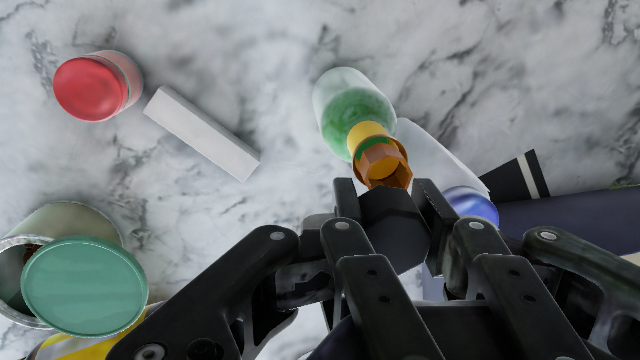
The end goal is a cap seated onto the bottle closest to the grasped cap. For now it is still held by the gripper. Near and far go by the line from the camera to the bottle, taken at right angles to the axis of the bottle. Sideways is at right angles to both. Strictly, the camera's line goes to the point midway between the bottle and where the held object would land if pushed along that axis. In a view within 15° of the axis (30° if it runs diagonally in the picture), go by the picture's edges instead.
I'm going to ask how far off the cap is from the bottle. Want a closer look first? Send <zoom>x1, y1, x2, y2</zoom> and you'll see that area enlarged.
<zoom>300, 120, 460, 280</zoom>
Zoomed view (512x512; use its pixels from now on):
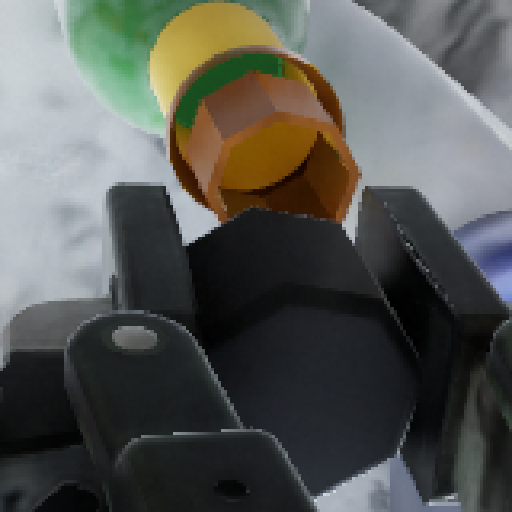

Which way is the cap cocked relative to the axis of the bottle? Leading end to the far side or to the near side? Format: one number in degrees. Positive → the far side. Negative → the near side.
-1

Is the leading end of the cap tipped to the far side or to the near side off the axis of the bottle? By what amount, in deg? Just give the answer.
1° to the near side
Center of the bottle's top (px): (283, 185)
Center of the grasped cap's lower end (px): (263, 303)
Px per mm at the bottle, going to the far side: 6.5
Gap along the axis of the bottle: 32.2 mm
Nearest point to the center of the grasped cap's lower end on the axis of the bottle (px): (343, 288)
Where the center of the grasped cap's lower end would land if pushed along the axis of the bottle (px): (216, 198)
